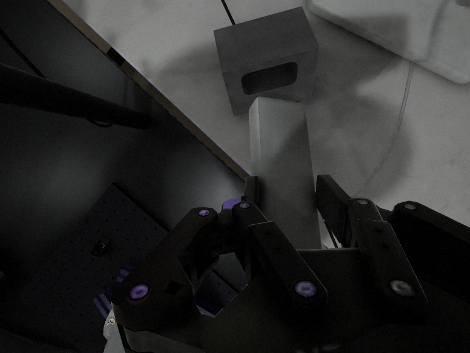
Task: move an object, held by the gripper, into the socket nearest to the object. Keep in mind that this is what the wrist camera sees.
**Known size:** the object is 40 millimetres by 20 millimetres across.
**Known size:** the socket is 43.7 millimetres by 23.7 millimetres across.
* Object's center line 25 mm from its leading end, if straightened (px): x=285, y=132
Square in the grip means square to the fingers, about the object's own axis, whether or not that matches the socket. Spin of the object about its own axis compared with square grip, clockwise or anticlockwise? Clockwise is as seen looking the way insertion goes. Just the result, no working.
Clockwise
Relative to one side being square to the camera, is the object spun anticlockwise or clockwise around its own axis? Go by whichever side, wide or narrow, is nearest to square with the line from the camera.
Clockwise
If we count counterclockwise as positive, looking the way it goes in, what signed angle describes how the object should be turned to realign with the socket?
25°
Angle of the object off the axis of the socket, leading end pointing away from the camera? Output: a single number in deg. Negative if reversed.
-5
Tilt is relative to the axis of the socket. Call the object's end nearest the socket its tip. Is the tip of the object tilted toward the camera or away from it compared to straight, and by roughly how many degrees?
Toward the camera, 5°
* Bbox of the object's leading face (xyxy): [249, 94, 304, 113]
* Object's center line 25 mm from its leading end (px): x=279, y=135
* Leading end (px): x=276, y=104
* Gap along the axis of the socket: 25.1 mm
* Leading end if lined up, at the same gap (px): x=276, y=104
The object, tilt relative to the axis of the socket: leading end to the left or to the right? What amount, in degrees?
10° right
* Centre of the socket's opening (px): x=269, y=79
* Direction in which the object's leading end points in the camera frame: [-0.03, -0.96, 0.28]
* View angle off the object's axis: 59°
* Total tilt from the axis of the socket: 12°
